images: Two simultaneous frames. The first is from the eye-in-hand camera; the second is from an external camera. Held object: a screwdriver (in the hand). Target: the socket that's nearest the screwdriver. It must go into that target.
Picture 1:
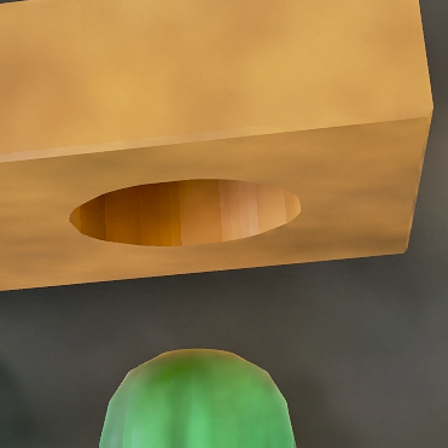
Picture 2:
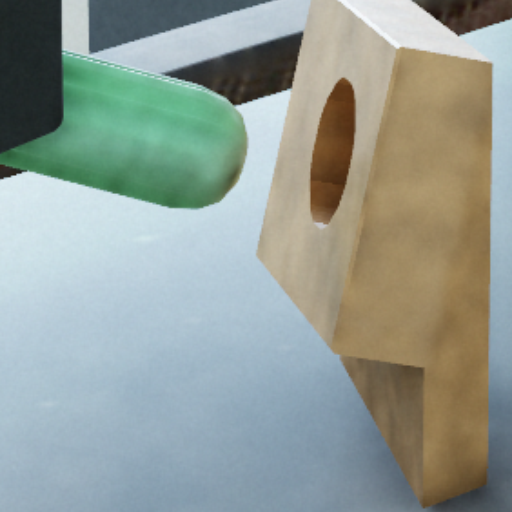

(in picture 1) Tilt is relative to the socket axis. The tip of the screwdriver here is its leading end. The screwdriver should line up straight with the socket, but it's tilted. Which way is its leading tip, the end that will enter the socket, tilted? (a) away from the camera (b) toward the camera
a
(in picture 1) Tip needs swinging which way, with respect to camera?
Toward the camera.
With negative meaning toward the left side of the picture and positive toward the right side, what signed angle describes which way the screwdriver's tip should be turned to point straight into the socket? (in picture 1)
-3.6°
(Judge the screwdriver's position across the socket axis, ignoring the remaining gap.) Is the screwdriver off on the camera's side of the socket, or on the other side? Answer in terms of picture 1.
the other side
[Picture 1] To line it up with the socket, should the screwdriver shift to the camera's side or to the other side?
the camera's side
